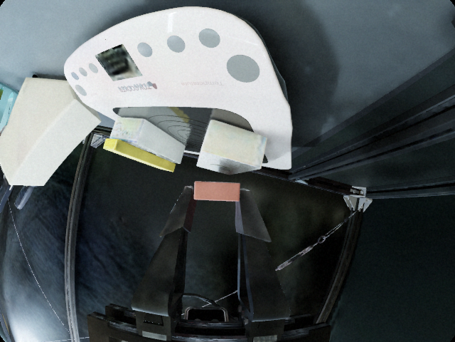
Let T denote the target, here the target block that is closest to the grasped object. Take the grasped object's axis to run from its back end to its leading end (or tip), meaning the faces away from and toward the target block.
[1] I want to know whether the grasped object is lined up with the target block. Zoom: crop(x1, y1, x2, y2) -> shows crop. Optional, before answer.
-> crop(190, 90, 330, 230)
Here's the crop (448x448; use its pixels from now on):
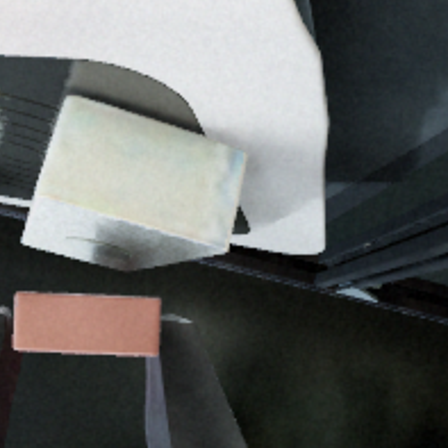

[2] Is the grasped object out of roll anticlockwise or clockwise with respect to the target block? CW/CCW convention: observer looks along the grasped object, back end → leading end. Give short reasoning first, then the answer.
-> Across its leading end, its midline runs from (34, 290) to (143, 295)
Matched to the target block, that would run from (34, 290) to (141, 295)
So it's rolled about 9° anticlockwise
Answer: Anticlockwise

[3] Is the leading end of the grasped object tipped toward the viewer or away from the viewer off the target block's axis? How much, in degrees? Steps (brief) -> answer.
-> If it were straight, the grasped object would be seen about 86° from end-on
It's seen about 90° from end-on
Its back end leans 90 - 86 = 4° away from the viewer, so its leading end points toward the viewer
Answer: Toward, 4 degrees

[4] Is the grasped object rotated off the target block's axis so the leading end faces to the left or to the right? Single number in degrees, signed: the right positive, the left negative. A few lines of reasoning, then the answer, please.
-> Leading end at (88, 293)
10 mm back along its center line: (86, 336)
If it were straight, that would be at (78, 335)
The difference has a component of 8.9 px to the right
At about 4.38 px/mm, that's 8.9 / 4.38 = 2.0 mm
Its back end leans asin(2.0 / 10) = 12° that way, so its leading end points to the left
Answer: -12
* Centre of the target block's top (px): (99, 250)
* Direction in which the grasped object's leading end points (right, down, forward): [0.04, -1.00, 0.06]
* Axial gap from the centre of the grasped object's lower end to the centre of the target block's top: 10.5 mm
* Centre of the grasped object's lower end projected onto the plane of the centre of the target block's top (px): (99, 249)
